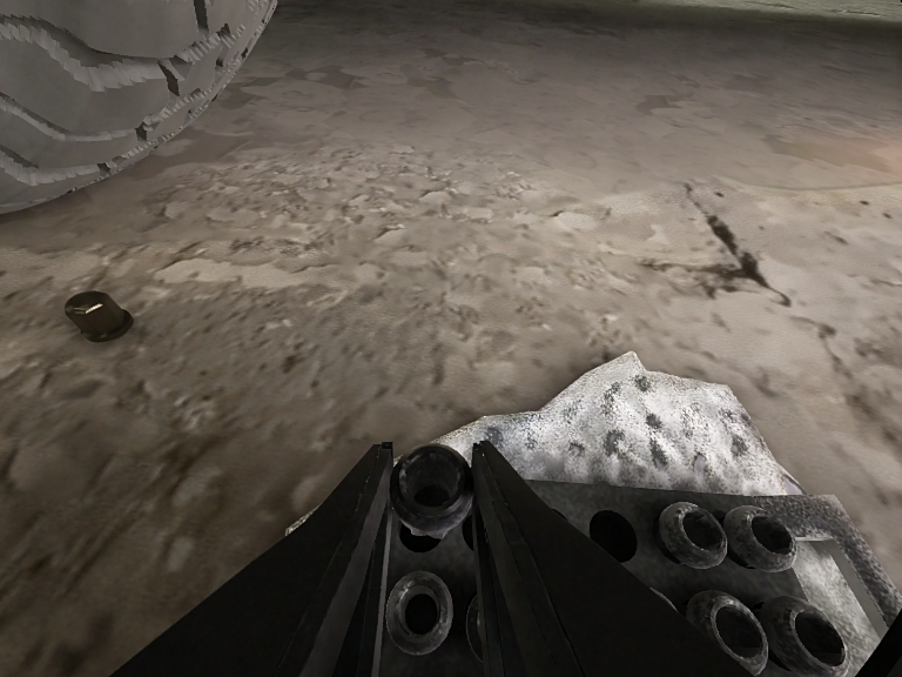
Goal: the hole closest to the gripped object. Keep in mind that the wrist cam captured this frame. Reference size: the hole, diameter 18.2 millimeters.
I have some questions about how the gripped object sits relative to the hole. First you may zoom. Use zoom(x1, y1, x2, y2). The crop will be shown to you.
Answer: zoom(340, 430, 510, 600)
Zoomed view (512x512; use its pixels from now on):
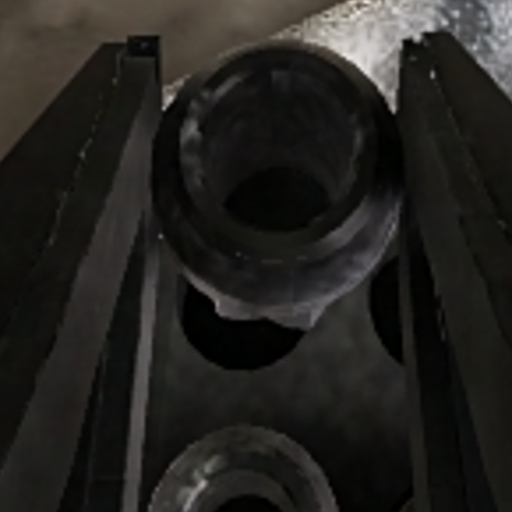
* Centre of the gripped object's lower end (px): [276, 240]
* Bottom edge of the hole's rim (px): [242, 371]
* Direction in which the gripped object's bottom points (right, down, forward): [-0.05, 0.64, 0.76]
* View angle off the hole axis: 13°
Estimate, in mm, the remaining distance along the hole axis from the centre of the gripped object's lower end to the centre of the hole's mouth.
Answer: Unclear when looking along the axis: about 35 to 52 mm. A side view would settle it.
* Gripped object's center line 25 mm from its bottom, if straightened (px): [278, 154]
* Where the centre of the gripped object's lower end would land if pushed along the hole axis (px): [275, 326]
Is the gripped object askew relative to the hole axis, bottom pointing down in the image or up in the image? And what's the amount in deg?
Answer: 0°
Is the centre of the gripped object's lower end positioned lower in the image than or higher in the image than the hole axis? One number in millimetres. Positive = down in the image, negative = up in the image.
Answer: 4.2
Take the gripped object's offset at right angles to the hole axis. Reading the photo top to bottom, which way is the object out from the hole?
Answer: Toward the bottom
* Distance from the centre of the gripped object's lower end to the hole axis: 5.8 mm
